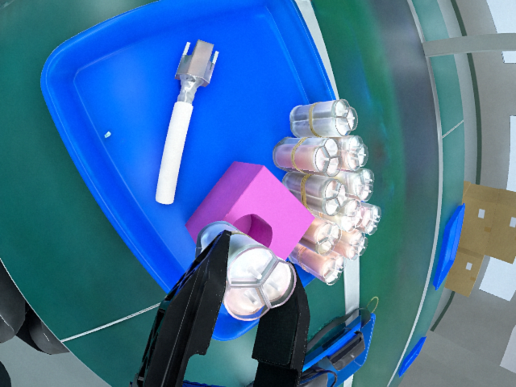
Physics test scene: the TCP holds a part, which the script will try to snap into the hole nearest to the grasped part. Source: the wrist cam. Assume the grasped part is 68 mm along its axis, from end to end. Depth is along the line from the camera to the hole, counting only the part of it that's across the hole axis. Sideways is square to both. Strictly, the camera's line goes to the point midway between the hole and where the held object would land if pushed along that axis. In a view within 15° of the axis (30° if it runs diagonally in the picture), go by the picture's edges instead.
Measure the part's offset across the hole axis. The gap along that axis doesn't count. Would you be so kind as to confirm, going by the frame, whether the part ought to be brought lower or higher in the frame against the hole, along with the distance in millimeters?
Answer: Higher, 19.4 mm
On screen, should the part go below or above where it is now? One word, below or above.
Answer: above
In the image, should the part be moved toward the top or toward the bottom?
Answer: Top
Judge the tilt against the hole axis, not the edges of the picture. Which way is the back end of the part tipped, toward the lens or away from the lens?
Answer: Toward the lens
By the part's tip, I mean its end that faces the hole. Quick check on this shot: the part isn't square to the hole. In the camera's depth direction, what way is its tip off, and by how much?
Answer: Away from the camera, 10°
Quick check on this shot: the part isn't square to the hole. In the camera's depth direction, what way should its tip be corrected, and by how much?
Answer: Toward the camera, 10°
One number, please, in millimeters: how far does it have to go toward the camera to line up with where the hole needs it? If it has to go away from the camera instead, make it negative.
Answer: -17.4 mm
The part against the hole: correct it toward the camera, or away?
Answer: away
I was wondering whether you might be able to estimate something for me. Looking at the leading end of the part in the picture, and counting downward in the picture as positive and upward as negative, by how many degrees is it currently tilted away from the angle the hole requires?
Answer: +3°
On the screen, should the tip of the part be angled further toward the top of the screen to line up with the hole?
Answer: Yes
